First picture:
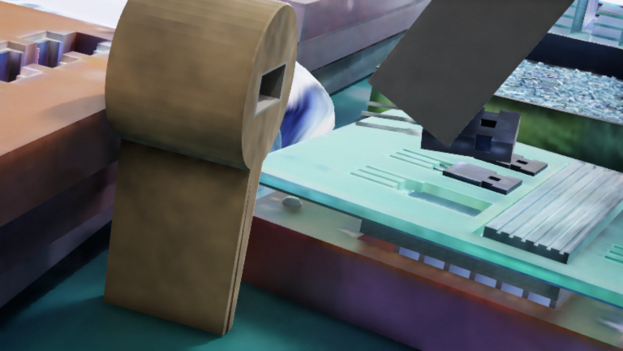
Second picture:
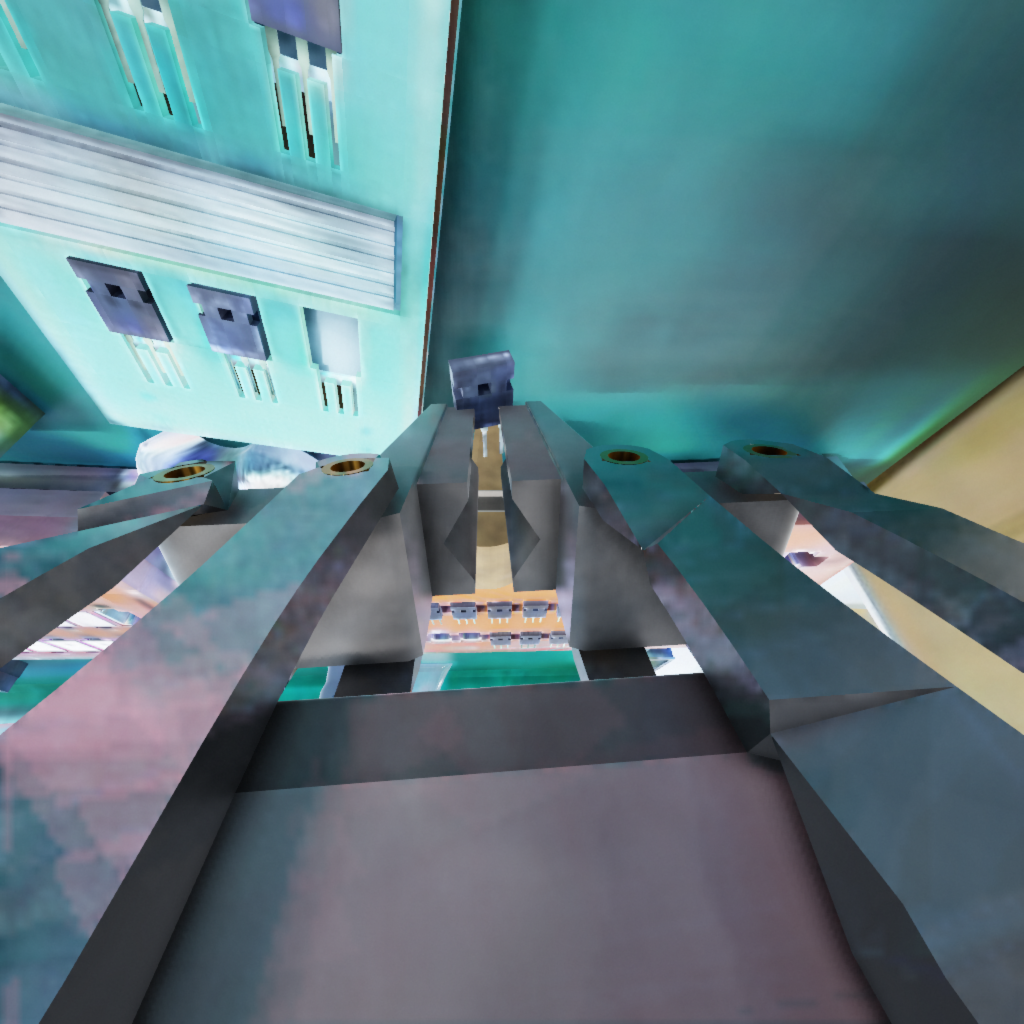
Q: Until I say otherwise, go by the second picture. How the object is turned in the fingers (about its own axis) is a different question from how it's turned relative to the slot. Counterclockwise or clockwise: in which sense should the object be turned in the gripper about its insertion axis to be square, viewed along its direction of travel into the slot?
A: Clockwise
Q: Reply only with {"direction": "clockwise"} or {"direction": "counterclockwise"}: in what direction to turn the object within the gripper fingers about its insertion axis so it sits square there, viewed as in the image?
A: {"direction": "clockwise"}
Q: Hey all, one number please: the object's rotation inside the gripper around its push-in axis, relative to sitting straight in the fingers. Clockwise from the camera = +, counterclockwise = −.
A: -13°
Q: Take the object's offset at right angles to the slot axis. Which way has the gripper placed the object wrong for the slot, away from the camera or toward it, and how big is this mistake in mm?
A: Away from the camera, 0.7 mm.
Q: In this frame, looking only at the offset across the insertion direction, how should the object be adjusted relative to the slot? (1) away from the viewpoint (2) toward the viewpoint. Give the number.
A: 2
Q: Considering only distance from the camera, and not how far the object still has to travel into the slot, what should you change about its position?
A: Move it closer to the camera
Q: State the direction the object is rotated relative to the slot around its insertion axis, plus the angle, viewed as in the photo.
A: counterclockwise, 16°
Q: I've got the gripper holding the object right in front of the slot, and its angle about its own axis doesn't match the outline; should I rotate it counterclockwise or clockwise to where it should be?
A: Rotate it 16° clockwise.
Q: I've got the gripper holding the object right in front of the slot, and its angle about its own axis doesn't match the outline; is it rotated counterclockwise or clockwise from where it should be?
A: It's rotated 16° counterclockwise from where it should be.
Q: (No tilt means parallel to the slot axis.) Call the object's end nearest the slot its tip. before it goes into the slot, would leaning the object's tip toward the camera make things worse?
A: no
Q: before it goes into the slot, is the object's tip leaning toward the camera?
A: no
